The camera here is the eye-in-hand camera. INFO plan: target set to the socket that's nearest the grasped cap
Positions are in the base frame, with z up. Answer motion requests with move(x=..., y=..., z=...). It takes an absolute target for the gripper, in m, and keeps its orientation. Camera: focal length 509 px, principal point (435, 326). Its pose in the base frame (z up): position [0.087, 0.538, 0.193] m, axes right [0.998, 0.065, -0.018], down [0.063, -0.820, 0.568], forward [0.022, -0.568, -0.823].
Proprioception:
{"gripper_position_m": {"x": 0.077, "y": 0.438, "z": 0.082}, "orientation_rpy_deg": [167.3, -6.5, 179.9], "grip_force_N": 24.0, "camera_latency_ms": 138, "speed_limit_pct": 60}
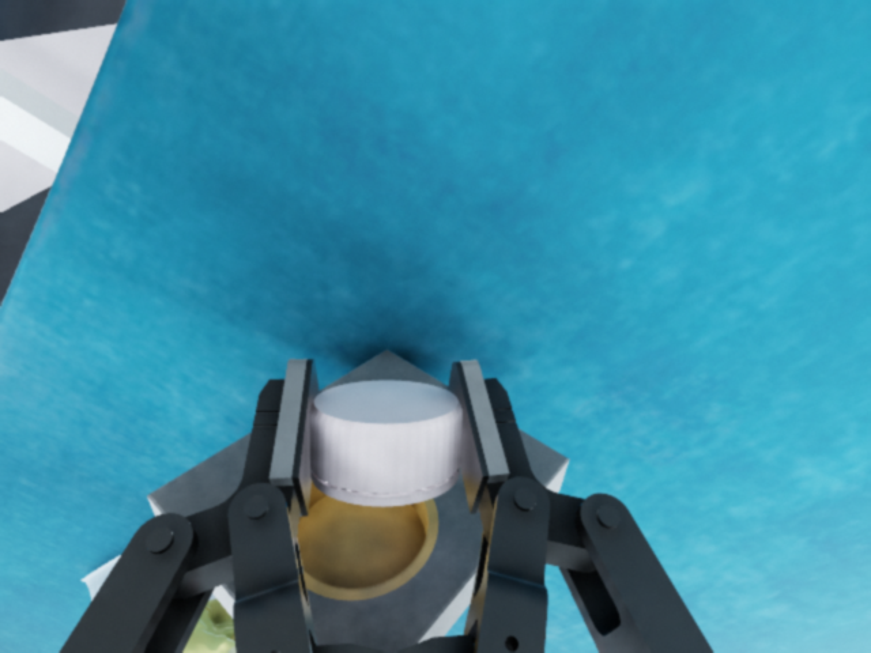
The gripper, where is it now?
{"x": 0.077, "y": 0.438, "z": 0.082}
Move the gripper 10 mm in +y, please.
move(x=0.077, y=0.448, z=0.082)
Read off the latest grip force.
24.0 N
